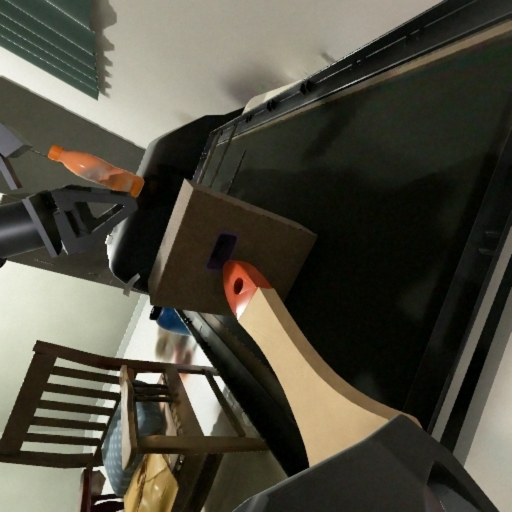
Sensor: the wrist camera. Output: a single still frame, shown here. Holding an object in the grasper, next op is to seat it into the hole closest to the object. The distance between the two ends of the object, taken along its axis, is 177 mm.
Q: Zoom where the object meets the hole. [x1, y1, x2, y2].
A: [170, 200, 370, 400]
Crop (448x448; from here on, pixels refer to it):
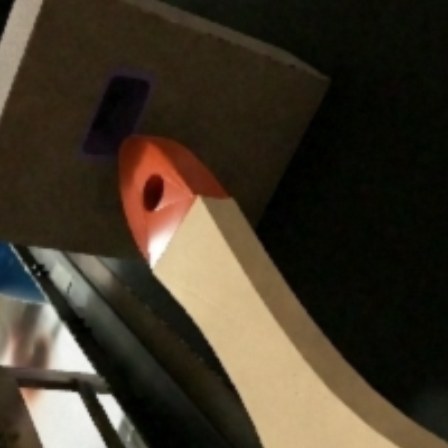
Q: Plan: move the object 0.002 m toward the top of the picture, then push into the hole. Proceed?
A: No. Swing the object's rear end 2.9° left and 8.8° toward the top of the picture, pivoting on its leading end. Then make that move, and push it straight in.
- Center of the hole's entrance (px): x=117, y=117
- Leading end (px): x=133, y=143
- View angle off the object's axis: 41.5°
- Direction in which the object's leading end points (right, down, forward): [-0.42, -0.54, 0.73]
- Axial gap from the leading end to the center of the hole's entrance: 0.011 m
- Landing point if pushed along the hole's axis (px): x=121, y=124
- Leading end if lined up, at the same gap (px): x=129, y=135
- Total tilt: 9.2°
